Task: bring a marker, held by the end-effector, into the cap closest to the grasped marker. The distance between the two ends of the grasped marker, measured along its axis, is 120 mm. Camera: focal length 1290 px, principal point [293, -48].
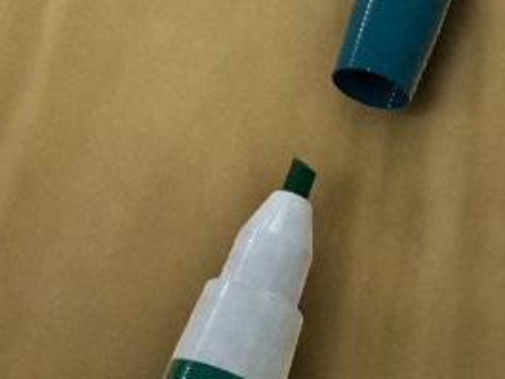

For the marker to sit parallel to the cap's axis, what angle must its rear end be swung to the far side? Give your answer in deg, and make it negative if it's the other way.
+1

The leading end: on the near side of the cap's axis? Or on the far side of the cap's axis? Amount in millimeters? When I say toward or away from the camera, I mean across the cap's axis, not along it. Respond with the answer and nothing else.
1 mm to the near side

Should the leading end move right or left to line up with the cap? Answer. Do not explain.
right
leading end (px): [305, 159]
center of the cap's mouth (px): [370, 89]
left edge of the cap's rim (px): [333, 75]
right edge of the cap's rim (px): [407, 102]
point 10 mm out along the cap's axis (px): [351, 141]
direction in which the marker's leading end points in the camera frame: [0.33, -0.80, 0.50]

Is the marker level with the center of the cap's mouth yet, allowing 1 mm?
no
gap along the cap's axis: 16 mm
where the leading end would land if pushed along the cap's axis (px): [336, 75]
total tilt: 1°
